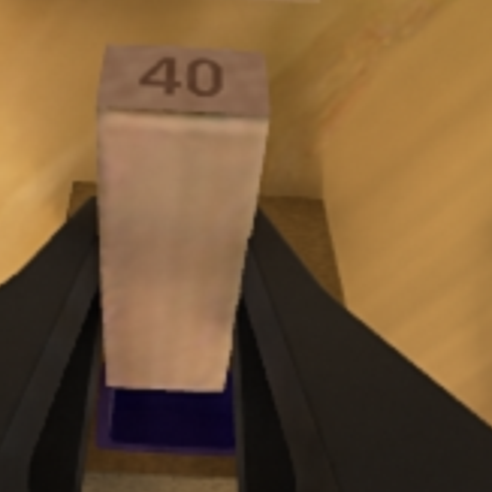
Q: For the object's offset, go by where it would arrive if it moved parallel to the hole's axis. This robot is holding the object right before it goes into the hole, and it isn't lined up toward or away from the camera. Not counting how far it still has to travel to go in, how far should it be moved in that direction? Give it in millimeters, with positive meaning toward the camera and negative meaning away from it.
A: +6.0 mm

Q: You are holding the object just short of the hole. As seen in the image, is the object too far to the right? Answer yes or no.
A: No

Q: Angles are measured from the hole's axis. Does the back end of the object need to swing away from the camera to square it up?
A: Yes
